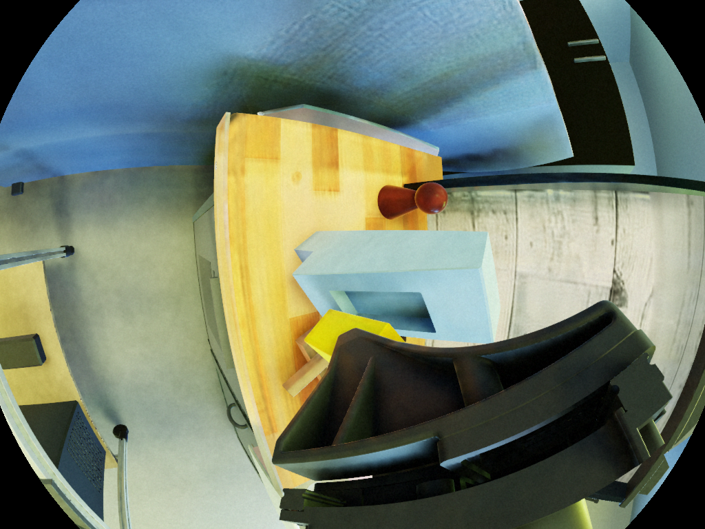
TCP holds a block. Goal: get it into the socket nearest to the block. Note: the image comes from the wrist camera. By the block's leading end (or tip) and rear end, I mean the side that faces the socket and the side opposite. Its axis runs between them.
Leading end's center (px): (368, 329)
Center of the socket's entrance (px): (379, 311)
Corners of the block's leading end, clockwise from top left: (329, 307), (389, 322), (416, 353), (354, 333)
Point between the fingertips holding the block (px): (364, 347)
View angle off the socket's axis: 57°
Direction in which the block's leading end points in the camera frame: [0.59, -0.69, 0.41]
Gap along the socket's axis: 0.0074 m
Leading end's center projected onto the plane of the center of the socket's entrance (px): (373, 320)

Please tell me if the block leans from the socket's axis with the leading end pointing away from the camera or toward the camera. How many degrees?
Toward, 13°

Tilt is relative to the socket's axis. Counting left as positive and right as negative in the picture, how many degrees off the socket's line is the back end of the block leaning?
5°

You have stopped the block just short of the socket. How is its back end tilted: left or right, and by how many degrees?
Left, 5°

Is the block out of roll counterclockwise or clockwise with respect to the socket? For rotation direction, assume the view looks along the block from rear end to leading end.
Counterclockwise

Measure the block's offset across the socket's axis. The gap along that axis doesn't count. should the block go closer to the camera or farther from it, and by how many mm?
closer to the camera, 12.0 mm

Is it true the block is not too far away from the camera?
No
